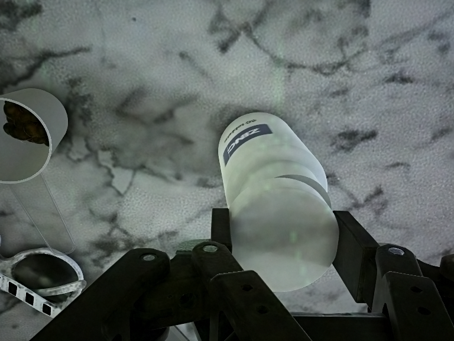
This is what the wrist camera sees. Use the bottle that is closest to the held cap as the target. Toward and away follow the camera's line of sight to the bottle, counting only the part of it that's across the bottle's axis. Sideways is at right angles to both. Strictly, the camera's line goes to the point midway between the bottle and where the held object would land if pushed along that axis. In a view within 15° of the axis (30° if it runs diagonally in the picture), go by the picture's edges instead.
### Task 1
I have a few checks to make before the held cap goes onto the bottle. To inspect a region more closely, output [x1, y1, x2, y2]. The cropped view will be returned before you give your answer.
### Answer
[150, 100, 350, 300]
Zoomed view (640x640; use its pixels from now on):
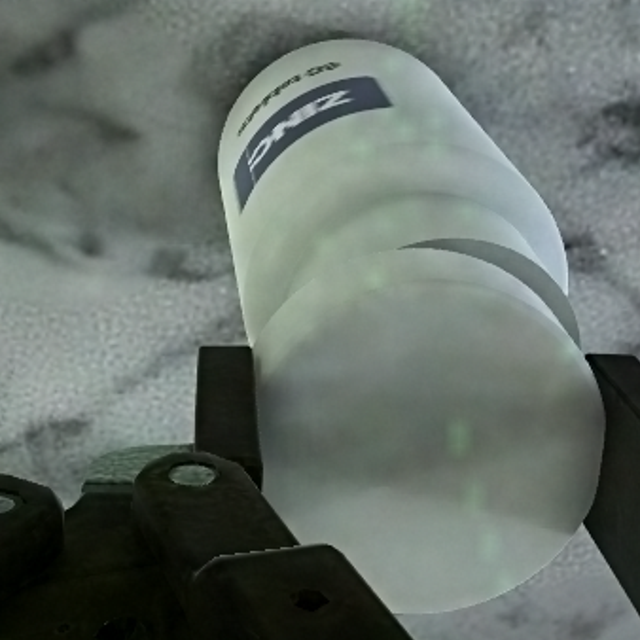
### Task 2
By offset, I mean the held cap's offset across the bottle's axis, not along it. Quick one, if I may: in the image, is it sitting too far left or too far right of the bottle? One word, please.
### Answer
left
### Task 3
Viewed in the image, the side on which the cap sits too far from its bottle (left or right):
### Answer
Left
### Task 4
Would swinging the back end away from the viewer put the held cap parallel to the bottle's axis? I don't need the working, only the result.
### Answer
yes
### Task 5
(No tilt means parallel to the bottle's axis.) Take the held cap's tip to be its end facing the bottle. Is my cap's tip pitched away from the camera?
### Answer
Yes.
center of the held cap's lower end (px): x=408, y=411
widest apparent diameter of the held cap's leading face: 346 px
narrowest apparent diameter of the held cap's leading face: 312 px
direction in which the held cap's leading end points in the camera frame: [-0.04, -0.28, 0.96]
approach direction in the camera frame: [-0.09, -0.37, 0.92]
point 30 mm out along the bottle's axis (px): x=497, y=490
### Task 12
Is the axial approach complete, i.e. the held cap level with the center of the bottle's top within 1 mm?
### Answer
no
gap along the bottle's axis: 8 mm
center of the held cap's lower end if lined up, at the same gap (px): x=454, y=398
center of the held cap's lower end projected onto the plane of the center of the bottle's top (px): x=396, y=382
